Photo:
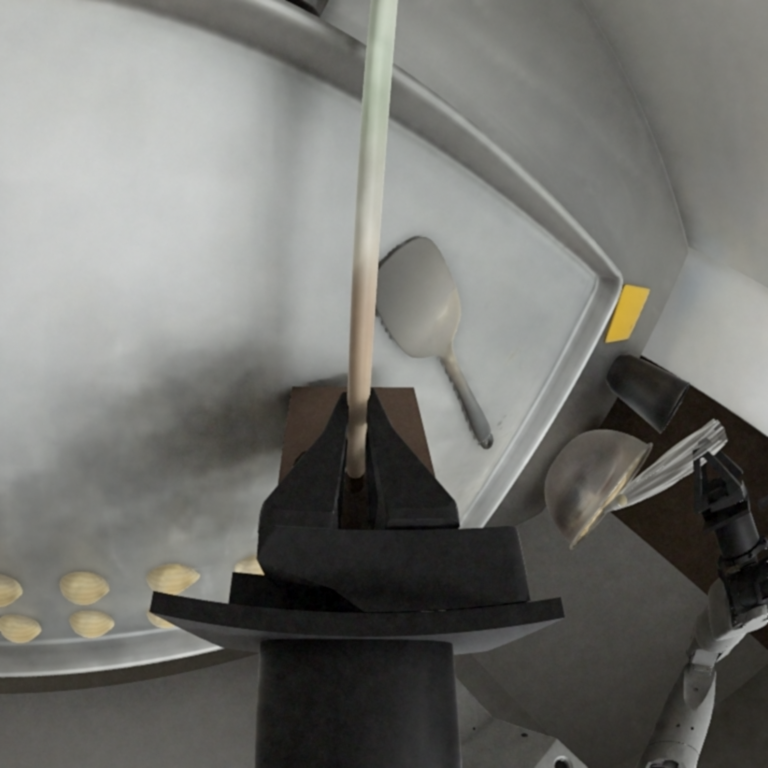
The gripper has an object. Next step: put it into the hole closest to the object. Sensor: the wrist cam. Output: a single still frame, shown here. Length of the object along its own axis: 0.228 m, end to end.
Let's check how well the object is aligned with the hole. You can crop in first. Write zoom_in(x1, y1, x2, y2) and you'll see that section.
zoom_in(190, 260, 470, 540)
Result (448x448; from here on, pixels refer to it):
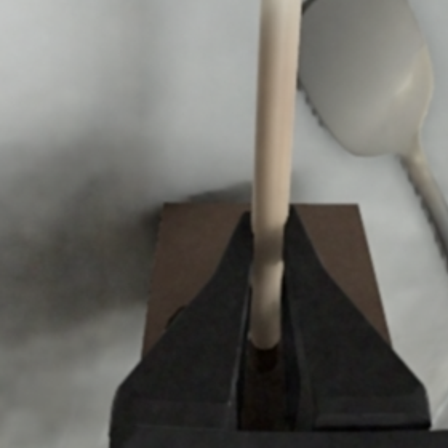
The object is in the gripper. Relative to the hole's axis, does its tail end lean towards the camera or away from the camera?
away
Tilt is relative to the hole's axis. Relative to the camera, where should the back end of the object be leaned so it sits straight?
Toward the camera
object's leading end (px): (265, 334)
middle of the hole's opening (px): (265, 337)
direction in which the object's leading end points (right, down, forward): [-0.07, 0.88, 0.47]
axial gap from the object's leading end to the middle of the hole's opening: 1.3 mm
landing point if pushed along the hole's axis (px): (265, 337)
